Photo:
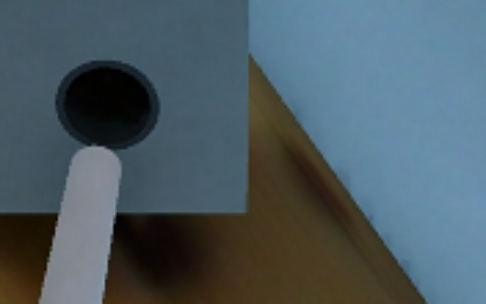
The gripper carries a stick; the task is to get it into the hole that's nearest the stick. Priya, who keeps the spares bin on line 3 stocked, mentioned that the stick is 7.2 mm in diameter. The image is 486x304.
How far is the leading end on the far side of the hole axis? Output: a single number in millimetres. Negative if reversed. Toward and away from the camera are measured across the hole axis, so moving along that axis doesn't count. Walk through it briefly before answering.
Leading end at x=96, y=166, hole at x=107, y=106
Gap along the axis ≈ 13.4 mm
Pushed straight in, it lands at x=104, y=118
Its miss has a component of 12.2 px farther from the camera
Scale that way ≈ 5.7 px/mm
Offset = 12.2 / 5.7 = 2.1 mm
=> +2.1

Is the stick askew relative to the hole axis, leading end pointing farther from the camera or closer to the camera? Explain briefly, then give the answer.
If it were straight, the stick would be seen about 34° from end-on
It's seen about 30° from end-on
Its tail end leans 34 - 30 = 4° closer to the camera, so its leading end points farther from the camera
=> farther
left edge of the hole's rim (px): x=64, y=98
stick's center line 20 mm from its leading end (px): x=81, y=244
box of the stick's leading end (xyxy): [71, 144, 121, 188]
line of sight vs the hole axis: 30 deg
